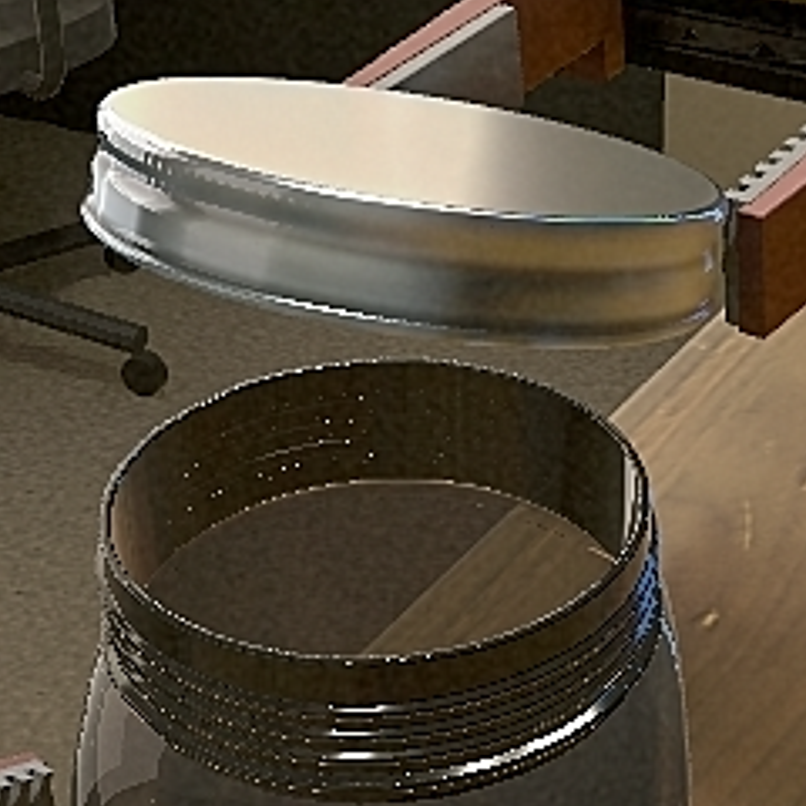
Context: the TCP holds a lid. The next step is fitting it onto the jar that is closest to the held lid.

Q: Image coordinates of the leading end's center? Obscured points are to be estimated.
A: (395, 253)
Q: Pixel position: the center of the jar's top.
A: (374, 490)
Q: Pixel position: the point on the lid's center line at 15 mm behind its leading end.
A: (412, 143)
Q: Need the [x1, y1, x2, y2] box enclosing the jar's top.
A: [98, 357, 650, 664]
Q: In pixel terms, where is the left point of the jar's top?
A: (99, 506)
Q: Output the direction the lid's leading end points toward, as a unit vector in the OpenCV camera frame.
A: [-0.15, 0.96, 0.25]
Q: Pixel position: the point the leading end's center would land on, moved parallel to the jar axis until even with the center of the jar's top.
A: (407, 466)
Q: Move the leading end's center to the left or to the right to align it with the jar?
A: Left
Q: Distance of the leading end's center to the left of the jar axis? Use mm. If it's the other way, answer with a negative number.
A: -4.8
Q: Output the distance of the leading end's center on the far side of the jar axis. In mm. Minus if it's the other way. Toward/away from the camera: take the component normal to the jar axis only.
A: 5.8
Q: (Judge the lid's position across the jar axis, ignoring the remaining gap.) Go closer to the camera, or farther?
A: Closer.
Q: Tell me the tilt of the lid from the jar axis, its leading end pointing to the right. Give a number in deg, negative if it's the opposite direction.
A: -12
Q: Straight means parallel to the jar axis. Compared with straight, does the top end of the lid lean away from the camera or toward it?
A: away
